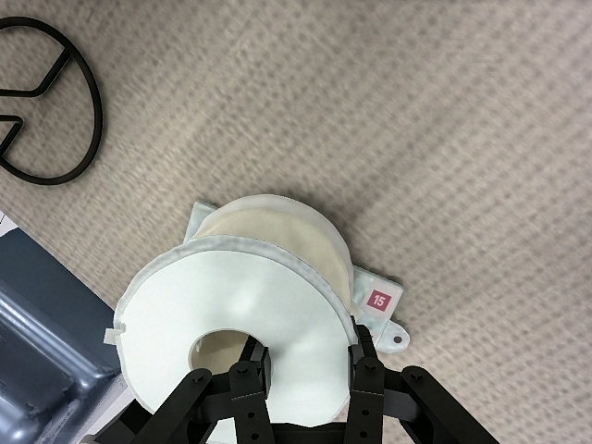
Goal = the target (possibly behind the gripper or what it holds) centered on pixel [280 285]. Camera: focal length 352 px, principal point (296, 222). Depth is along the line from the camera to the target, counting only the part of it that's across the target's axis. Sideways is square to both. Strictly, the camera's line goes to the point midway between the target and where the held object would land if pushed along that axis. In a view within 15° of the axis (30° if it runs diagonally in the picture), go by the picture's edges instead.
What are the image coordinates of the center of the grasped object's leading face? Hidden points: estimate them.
(264, 275)

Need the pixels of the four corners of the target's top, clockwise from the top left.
(192, 200), (407, 288), (366, 368), (171, 283)

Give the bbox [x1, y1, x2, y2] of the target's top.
[171, 200, 407, 368]

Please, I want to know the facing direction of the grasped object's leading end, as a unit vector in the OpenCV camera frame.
[0.13, -0.29, 0.95]

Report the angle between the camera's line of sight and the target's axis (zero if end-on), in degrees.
29

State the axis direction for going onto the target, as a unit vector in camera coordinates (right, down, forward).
[0.20, -0.27, 0.94]

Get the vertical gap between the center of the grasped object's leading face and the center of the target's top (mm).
7.5

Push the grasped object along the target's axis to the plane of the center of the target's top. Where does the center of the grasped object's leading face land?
(267, 271)

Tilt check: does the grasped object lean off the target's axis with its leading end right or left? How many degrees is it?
4° left

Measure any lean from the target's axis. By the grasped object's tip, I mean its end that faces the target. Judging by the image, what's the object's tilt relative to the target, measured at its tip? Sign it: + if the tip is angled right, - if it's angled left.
-4°

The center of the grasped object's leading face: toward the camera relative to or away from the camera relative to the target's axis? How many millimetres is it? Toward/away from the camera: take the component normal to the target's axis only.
4.4 mm toward

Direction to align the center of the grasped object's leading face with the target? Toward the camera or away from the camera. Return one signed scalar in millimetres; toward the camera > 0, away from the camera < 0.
-4.4
